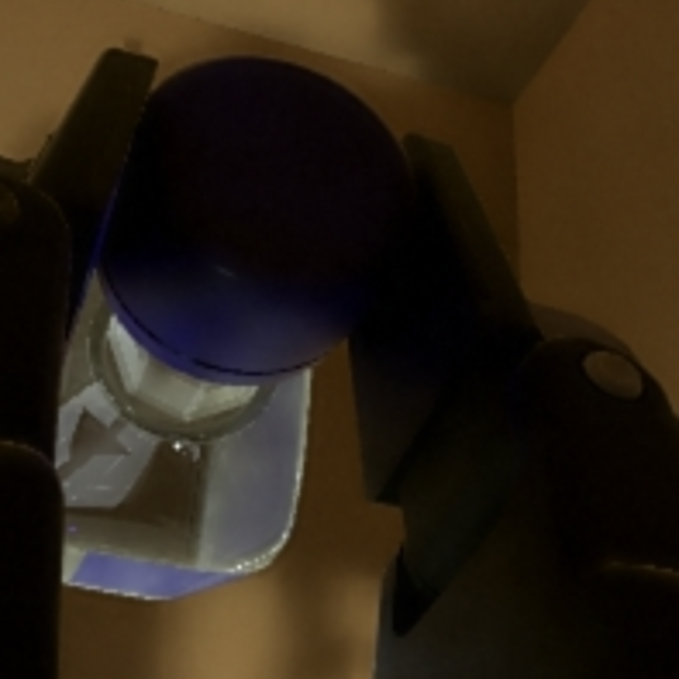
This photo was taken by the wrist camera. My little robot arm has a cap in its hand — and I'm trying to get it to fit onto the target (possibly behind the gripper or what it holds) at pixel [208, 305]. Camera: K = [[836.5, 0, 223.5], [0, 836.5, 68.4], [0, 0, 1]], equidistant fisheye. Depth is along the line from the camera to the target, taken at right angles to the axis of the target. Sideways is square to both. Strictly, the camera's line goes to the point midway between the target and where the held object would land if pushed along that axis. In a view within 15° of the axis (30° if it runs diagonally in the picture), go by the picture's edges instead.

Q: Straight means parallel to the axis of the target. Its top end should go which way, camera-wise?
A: Toward the camera.
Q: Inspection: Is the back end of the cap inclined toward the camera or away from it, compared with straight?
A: The back end is inclined 5° away from the camera.
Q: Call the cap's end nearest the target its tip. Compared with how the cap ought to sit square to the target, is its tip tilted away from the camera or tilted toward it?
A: Toward it
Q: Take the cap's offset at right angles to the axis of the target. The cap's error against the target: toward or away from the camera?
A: Toward
